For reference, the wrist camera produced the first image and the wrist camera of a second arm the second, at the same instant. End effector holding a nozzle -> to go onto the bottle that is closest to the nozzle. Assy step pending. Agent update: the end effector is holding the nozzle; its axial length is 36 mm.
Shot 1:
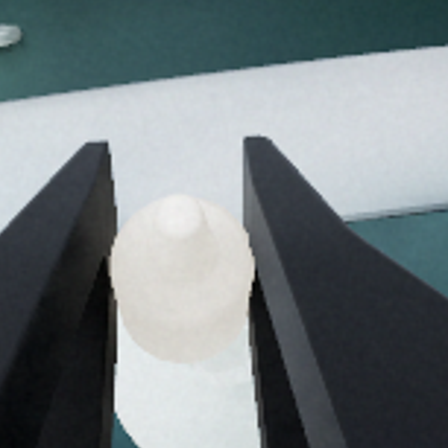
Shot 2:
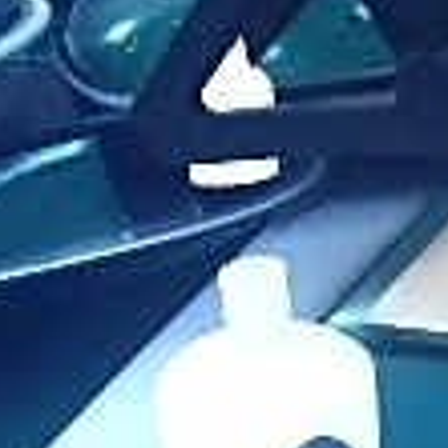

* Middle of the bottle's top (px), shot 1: (217, 331)
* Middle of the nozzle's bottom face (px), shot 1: (184, 299)
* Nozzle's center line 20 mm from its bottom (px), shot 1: (177, 256)
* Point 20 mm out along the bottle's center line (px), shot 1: (204, 304)
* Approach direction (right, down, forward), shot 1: [0.08, 0.30, 0.95]
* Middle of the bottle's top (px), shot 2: (251, 268)
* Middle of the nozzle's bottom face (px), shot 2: (234, 173)
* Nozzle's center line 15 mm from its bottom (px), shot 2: (227, 104)
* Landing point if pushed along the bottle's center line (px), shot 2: (245, 272)
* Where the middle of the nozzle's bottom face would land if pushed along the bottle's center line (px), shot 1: (202, 331)
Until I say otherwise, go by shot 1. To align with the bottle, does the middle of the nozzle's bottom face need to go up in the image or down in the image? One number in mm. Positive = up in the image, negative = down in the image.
0
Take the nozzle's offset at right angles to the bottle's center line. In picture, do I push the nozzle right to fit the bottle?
Yes
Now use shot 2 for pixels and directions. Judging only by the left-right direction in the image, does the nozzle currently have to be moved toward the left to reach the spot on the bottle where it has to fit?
No
